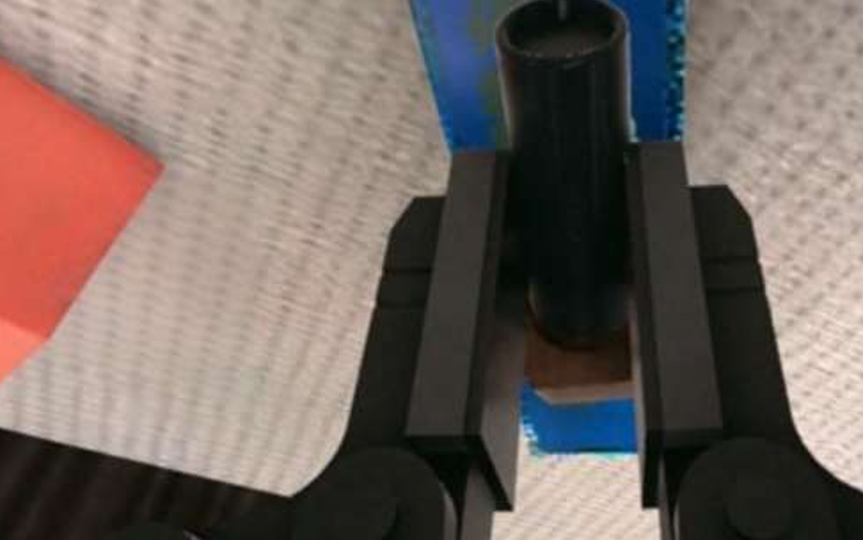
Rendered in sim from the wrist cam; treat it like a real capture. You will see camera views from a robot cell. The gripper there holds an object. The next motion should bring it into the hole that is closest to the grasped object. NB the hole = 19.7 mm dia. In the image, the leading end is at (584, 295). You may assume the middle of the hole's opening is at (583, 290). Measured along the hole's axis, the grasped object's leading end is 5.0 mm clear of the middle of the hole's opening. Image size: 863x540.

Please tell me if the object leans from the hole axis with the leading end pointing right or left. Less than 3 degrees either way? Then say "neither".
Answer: neither

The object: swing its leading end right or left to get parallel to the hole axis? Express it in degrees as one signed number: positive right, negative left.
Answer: -1

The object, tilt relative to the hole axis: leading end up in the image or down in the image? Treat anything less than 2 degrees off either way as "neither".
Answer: down

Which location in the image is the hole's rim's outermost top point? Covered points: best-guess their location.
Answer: (583, 229)

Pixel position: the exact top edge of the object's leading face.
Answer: (585, 256)

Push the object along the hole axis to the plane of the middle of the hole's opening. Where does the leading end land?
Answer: (585, 302)

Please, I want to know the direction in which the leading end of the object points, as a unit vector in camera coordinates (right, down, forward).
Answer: [0.06, 0.67, 0.74]

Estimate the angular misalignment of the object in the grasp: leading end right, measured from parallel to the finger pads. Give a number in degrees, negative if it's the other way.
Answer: 0

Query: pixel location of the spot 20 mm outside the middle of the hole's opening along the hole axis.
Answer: (577, 255)

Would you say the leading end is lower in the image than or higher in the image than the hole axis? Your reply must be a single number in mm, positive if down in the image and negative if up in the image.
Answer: 2
